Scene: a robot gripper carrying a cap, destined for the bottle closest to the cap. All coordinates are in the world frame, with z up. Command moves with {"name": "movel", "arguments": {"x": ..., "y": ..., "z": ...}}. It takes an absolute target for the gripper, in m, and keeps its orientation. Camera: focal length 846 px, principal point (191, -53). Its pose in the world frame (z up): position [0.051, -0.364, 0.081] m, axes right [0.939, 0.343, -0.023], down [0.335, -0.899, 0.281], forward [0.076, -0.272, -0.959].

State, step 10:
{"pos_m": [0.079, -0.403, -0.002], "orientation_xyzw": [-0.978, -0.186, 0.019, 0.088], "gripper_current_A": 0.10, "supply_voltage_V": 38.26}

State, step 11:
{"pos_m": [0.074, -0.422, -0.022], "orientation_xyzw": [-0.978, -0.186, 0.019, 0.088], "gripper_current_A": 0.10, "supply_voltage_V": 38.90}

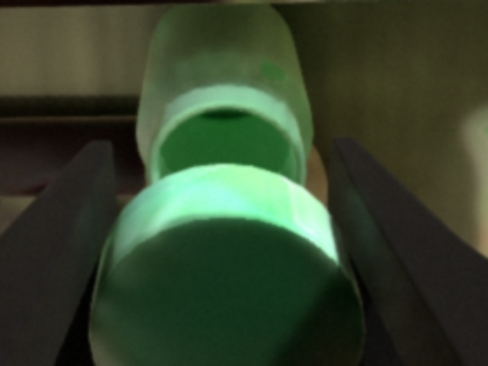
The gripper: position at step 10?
[0.079, -0.403, -0.002]
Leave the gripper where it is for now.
{"name": "movel", "arguments": {"x": 0.074, "y": -0.422, "z": -0.022}}
